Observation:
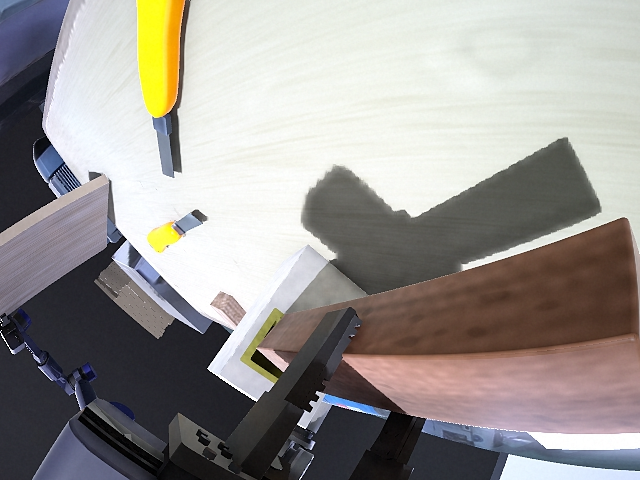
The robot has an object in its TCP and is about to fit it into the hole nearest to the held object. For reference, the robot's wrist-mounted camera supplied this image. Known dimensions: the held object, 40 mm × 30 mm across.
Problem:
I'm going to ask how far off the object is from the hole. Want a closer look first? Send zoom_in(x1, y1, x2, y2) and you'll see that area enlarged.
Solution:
zoom_in(220, 210, 490, 480)
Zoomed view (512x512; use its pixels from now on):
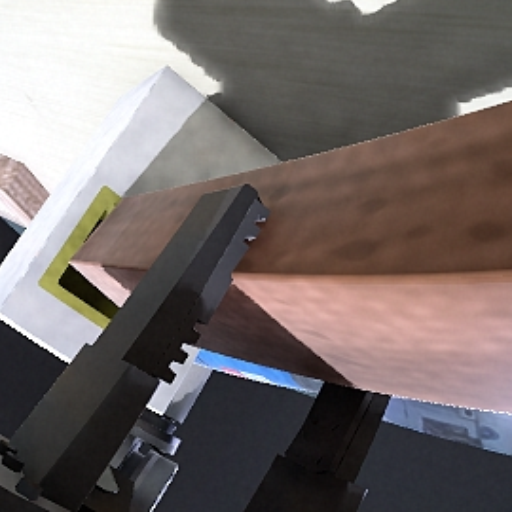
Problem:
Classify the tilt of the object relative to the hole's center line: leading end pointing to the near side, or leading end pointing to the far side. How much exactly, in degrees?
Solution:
0.8° to the far side
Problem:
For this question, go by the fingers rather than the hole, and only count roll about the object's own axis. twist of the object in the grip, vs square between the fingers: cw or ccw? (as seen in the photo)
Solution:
cw
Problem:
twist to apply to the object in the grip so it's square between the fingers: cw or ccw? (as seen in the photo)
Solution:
ccw
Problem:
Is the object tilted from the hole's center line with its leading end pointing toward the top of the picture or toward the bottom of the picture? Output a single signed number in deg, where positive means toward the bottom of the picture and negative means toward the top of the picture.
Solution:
-1.4
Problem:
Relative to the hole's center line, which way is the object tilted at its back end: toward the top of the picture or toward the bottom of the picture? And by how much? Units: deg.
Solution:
1.4° down
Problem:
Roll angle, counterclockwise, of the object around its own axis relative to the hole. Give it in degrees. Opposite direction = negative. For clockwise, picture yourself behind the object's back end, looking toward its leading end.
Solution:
-6.8
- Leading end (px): (136, 266)
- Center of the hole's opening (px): (133, 277)
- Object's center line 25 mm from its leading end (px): (166, 269)
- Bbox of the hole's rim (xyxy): [56, 202, 203, 350]
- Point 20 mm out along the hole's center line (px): (157, 279)
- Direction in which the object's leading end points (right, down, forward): [-0.45, 0.28, 0.85]
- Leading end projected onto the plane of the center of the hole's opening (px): (133, 266)
